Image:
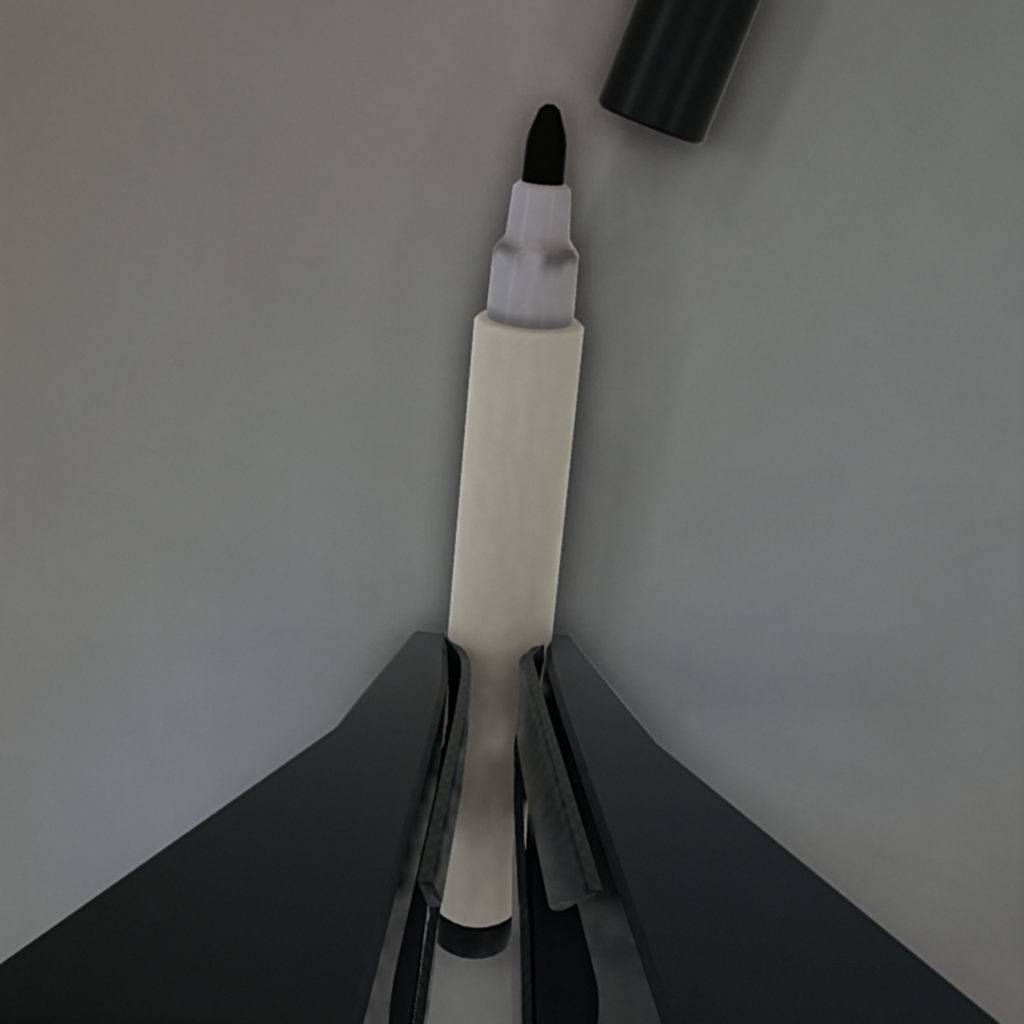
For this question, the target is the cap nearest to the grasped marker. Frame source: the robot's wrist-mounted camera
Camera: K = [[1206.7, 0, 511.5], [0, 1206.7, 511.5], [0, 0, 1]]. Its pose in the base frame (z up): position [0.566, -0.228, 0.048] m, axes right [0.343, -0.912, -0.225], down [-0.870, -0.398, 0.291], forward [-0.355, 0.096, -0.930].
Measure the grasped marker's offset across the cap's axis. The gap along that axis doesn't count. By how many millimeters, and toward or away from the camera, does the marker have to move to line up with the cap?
3 mm away from the camera.

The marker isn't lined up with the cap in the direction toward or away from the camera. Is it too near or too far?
Too near

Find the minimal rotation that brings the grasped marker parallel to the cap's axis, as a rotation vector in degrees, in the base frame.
[0, 3, -15]

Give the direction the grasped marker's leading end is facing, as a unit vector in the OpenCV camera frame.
[0.09, -0.92, -0.38]

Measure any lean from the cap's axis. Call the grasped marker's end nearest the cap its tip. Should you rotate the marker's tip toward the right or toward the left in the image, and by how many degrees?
Toward the right, 15.0°

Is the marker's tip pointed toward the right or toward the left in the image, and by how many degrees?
Toward the left, 15.0°

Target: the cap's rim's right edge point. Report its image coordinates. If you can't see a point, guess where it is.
(693, 142)

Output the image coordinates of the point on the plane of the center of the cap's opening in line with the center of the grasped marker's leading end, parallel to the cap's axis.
(555, 89)

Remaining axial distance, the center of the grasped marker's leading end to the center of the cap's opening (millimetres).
1 mm

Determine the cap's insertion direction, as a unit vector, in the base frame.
[1.00, 0.00, 0.00]

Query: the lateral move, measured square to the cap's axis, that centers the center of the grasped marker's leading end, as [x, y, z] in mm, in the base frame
[0.0, -8.7, -4.6]

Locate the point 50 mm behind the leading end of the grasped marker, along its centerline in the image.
(504, 593)

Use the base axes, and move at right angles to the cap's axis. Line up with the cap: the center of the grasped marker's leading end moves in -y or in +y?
-y

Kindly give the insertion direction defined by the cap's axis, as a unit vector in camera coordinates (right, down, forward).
[0.34, -0.87, -0.36]

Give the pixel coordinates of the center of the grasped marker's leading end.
(550, 104)

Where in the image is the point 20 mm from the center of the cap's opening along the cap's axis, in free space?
(572, 321)
